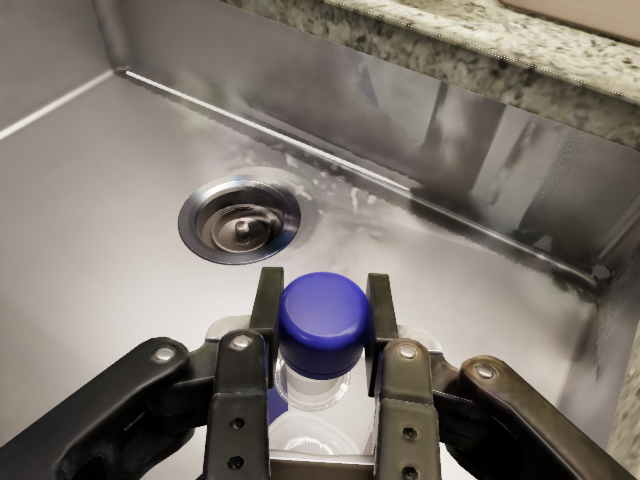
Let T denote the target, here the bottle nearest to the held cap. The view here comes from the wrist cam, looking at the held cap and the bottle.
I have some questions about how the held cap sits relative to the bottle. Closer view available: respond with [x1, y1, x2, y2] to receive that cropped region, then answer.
[250, 250, 410, 410]
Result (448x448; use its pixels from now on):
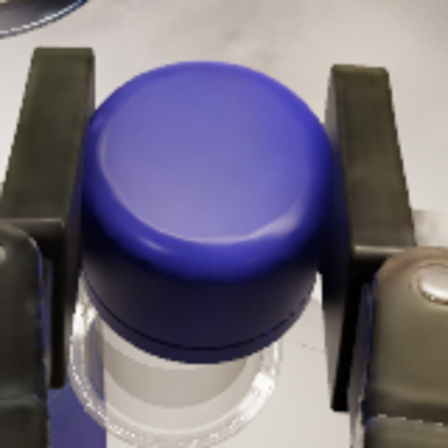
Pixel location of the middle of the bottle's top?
(178, 275)
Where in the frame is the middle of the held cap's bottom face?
(198, 254)
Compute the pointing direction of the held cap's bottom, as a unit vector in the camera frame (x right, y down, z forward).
[-0.05, 0.68, 0.73]
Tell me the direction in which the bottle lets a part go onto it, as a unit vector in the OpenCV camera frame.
[-0.03, 0.64, 0.77]
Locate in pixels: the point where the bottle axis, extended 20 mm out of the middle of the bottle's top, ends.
(181, 196)
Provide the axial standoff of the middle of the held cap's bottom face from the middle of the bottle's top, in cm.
0.66
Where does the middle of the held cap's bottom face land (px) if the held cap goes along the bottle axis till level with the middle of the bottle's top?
(196, 278)
